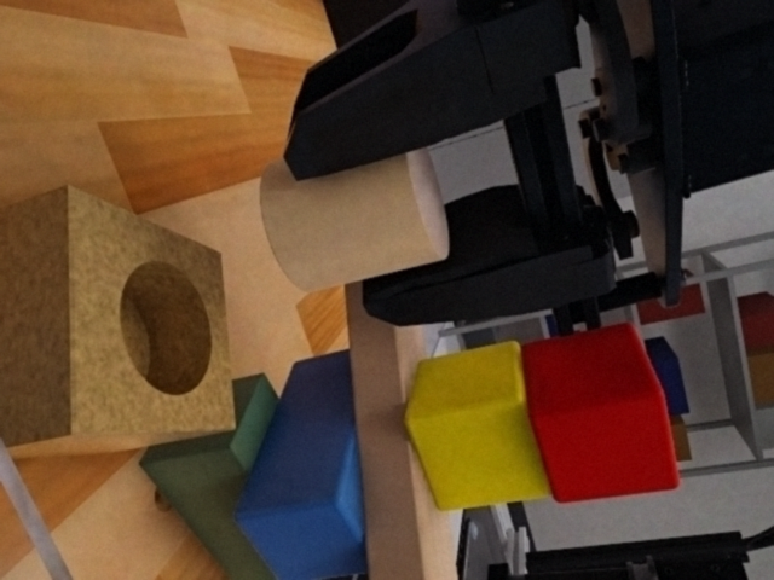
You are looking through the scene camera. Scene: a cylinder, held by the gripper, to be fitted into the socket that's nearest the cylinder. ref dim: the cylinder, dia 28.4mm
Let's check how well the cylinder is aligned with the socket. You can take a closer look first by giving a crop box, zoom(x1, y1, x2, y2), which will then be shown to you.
zoom(0, 50, 480, 530)
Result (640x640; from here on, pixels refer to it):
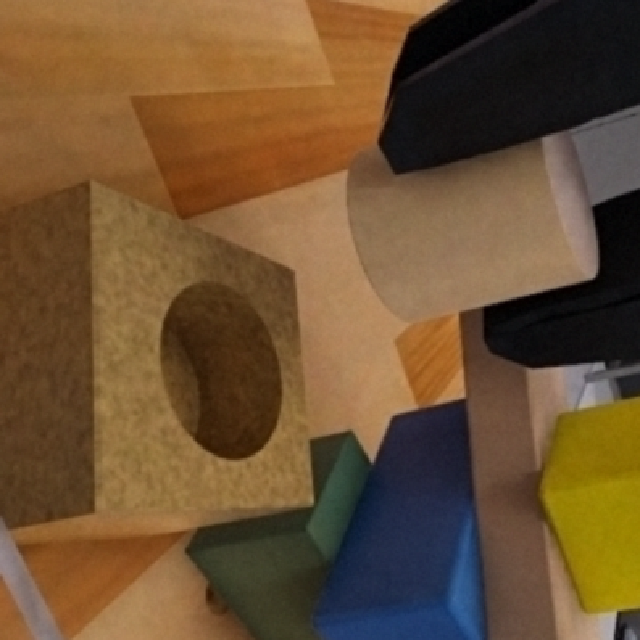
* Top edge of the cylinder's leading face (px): [368, 148]
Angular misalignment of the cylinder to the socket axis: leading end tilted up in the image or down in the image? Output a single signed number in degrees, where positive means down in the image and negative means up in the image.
0
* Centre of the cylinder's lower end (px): [392, 236]
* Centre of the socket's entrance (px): [227, 369]
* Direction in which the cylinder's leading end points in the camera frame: [-0.94, 0.22, 0.28]
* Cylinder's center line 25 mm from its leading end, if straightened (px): [541, 193]
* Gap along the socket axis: 31 mm
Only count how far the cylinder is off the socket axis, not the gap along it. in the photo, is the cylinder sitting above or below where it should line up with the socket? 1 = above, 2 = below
1
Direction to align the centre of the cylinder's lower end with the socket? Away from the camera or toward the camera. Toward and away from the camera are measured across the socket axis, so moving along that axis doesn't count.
Toward
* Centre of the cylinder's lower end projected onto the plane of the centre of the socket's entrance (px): [228, 283]
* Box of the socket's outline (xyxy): [159, 281, 281, 460]
